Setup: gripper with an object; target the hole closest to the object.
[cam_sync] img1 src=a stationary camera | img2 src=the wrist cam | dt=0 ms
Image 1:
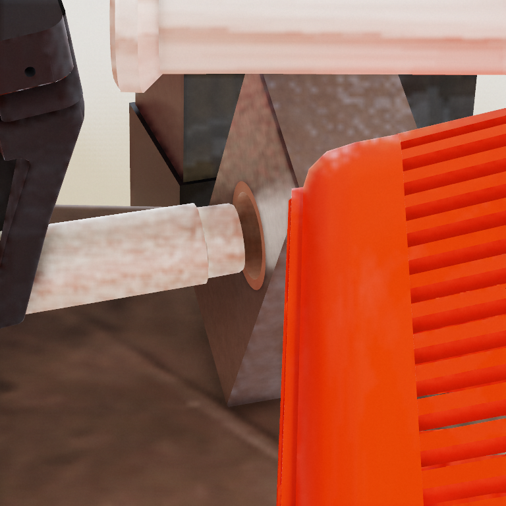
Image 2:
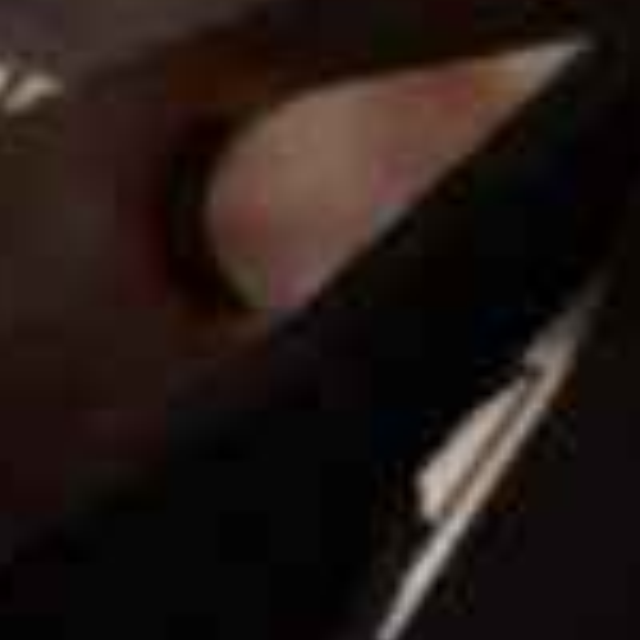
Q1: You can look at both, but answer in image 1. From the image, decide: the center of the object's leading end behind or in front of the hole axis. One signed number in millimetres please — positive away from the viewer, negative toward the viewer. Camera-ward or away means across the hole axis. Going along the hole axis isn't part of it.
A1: +1.8
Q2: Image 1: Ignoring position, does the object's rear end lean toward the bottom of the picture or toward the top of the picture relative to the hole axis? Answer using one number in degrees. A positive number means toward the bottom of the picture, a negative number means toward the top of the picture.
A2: 0
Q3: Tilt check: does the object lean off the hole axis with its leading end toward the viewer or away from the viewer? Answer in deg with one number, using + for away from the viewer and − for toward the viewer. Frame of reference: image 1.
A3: -5
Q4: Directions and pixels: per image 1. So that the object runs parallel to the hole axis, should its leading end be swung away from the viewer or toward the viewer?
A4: away
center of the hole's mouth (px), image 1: [248, 235]
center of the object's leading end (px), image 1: [237, 237]
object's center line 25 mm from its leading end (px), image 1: [147, 251]
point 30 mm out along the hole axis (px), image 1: [141, 251]
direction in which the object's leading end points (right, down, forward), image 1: [0.97, -0.16, 0.18]
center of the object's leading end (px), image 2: [295, 213]
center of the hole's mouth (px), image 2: [268, 212]
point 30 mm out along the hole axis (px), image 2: [404, 209]
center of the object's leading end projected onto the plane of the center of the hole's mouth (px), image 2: [285, 213]
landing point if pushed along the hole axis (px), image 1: [246, 235]
